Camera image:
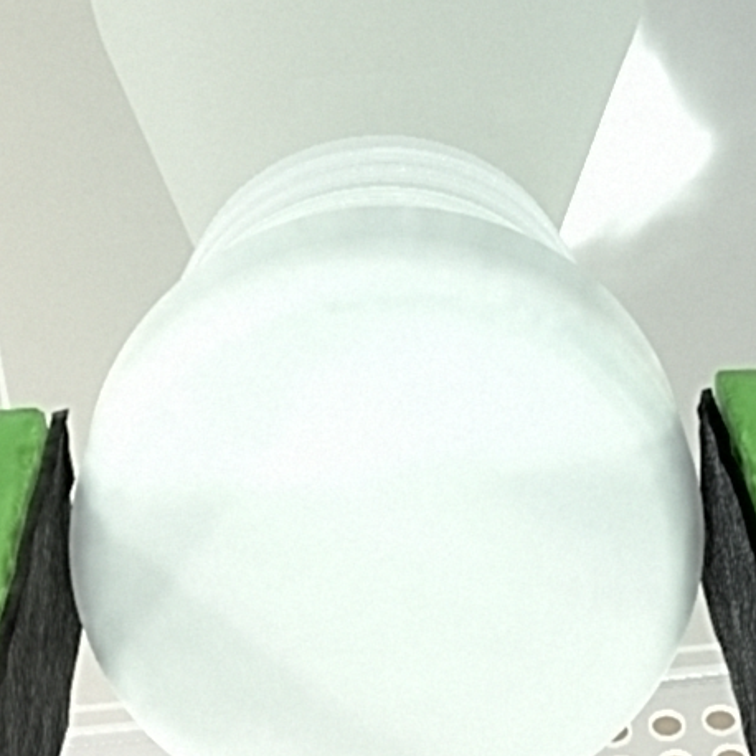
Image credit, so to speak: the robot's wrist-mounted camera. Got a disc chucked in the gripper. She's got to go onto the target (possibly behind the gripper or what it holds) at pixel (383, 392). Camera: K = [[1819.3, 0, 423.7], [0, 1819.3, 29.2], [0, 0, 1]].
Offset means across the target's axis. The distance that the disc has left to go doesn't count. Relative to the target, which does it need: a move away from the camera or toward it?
away
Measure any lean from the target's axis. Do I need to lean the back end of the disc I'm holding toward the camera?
No.
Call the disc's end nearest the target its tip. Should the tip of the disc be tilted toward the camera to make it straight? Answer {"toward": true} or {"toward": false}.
{"toward": true}
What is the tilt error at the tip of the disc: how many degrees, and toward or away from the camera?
4° away from the camera
